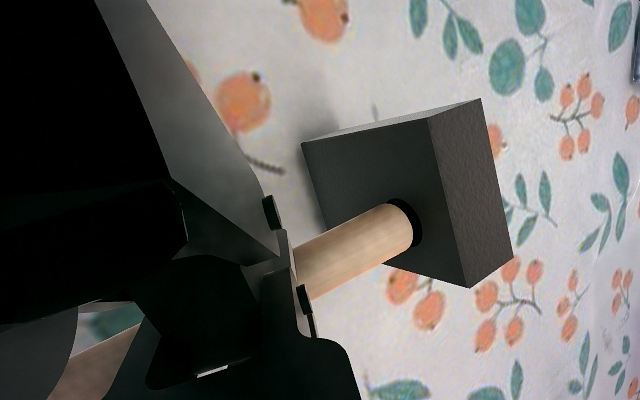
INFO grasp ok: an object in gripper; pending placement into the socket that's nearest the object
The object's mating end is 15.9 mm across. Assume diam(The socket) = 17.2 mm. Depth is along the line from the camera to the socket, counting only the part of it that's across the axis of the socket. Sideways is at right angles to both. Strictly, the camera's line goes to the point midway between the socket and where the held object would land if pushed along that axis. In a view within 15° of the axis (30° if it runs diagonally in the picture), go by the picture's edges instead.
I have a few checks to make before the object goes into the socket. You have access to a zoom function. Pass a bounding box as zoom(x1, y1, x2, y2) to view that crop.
zoom(310, 120, 500, 310)
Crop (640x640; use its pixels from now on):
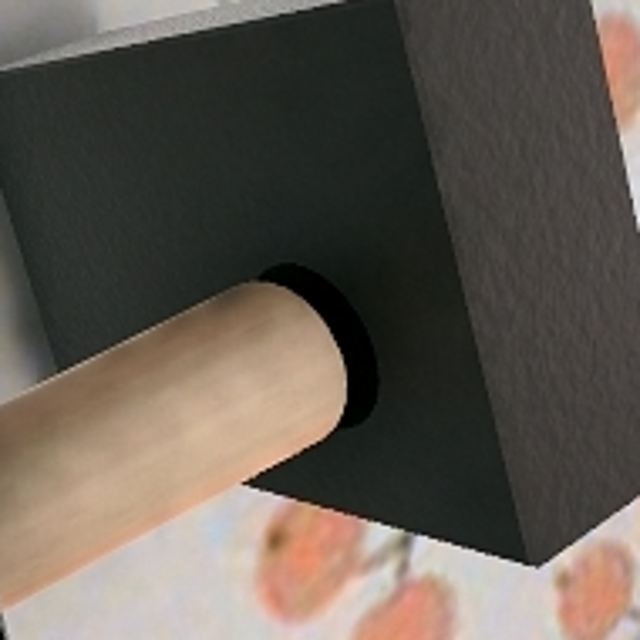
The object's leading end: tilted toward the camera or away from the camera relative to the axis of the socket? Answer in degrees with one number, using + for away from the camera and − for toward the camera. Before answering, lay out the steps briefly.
If it were straight, the object would be seen about 54° from end-on
It's seen about 58° from end-on
Its tail end leans 58 - 54 = 4° away from the camera, so its leading end points toward the camera
Answer: -4
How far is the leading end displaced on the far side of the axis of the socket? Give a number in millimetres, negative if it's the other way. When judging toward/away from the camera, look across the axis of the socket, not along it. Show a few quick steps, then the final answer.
Leading end at (310, 345), socket at (310, 346)
Gap along the axis ≈ 2.3 mm
Pushed straight in, it lands at (328, 336)
Its miss has a component of 20.4 px toward the camera
Scale that way ≈ 6.35 px/mm
Offset = 20.4 / 6.35 = 3.2 mm
Answer: -3.2
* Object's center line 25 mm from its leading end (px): (88, 460)
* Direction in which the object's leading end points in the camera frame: [0.85, -0.37, 0.38]
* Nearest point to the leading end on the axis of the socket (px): (293, 356)
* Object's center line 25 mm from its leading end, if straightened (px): (97, 457)
